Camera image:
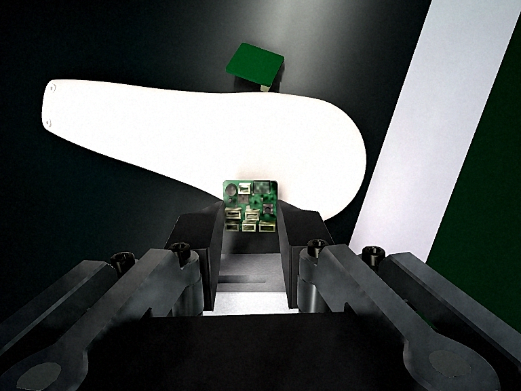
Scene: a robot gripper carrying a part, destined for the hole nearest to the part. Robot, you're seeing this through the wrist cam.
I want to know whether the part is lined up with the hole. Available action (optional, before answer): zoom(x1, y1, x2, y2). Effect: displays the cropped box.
zoom(180, 140, 360, 320)
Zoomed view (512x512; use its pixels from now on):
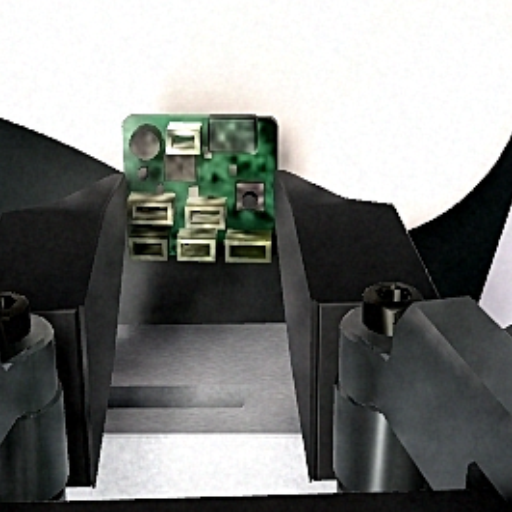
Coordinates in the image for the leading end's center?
[201, 259]
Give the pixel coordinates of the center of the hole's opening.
[162, 396]
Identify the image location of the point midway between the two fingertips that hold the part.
[200, 189]
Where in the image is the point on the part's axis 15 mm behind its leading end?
[199, 169]
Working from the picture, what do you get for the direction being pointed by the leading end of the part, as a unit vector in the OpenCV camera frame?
[0.01, 0.94, 0.33]
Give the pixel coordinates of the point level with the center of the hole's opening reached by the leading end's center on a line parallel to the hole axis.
[207, 389]
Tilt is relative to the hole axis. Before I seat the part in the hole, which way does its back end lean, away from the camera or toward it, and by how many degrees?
Toward the camera, by 11.7 degrees.
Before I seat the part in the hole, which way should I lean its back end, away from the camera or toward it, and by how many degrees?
Away from the camera, by 11.7 degrees.
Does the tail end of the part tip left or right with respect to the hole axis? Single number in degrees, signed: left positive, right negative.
-0.7
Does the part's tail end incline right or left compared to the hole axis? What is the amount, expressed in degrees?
0.7° right
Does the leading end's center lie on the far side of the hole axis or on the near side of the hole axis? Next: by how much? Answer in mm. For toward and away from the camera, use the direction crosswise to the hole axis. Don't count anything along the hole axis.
2.0 mm to the far side
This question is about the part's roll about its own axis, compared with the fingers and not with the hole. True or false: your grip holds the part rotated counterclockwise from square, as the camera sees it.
False
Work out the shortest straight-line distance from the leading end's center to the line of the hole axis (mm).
7.5
